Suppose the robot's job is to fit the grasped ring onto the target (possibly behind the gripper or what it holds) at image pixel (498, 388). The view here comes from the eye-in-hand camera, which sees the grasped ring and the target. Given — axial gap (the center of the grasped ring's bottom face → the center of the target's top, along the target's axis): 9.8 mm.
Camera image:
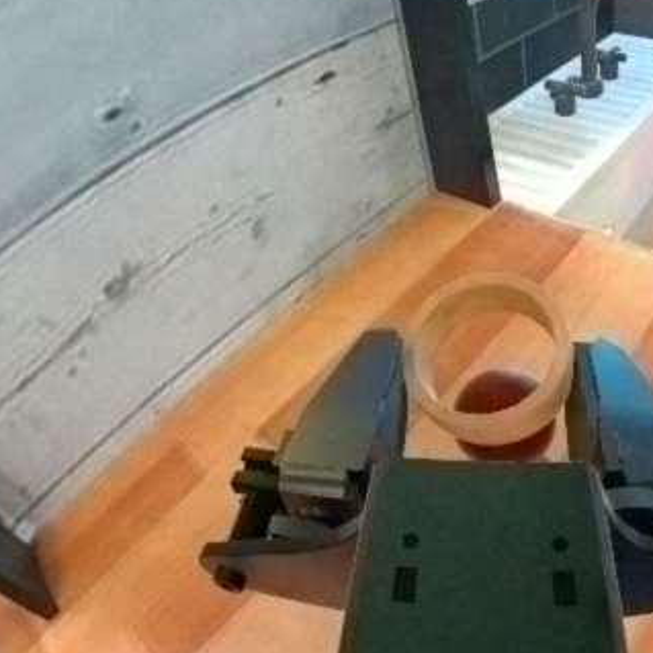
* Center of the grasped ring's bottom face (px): (495, 369)
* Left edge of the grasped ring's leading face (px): (420, 385)
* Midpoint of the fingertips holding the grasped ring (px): (489, 361)
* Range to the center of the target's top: 14.9 cm
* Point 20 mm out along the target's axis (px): (489, 342)
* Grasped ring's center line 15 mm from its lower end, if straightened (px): (488, 331)

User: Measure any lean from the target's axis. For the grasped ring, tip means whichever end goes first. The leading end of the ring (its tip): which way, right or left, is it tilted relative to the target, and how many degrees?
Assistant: Right, 7.3°

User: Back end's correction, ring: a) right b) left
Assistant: a

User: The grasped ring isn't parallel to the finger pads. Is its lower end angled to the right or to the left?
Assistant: Right

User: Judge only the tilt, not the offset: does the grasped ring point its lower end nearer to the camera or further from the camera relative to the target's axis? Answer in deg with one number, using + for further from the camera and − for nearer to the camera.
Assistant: +14.2
